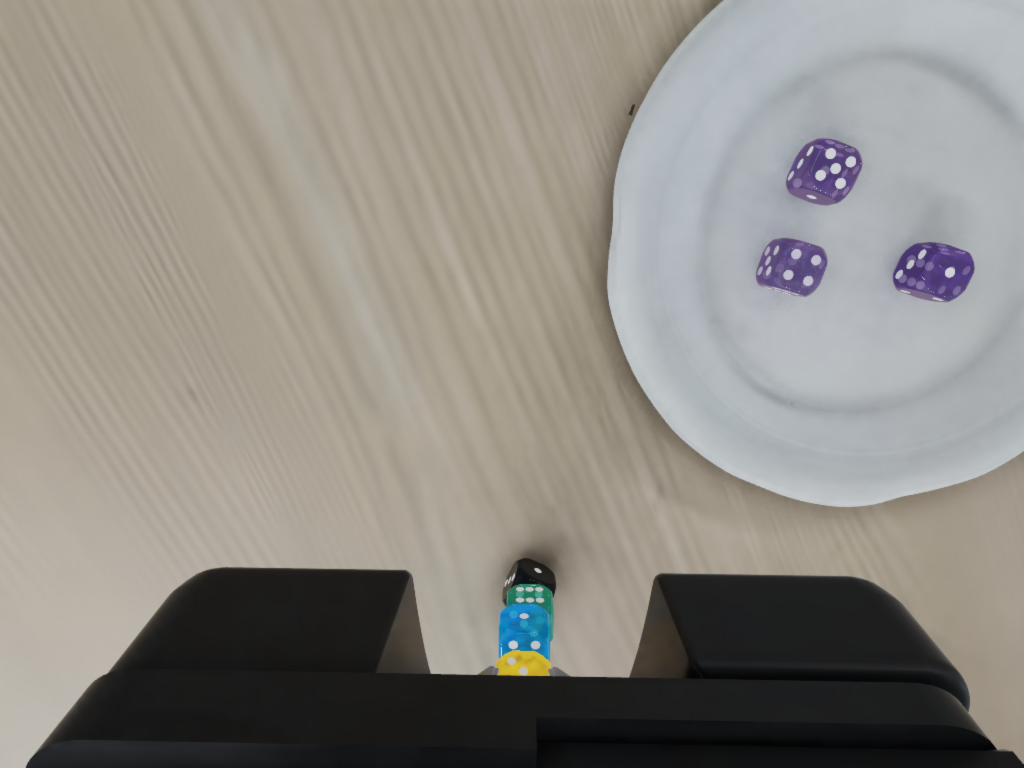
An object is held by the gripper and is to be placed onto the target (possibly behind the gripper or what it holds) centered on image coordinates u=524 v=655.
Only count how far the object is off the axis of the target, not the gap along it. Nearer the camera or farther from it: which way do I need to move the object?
Nearer the camera.
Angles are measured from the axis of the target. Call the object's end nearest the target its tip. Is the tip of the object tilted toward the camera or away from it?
toward
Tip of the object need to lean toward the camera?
No
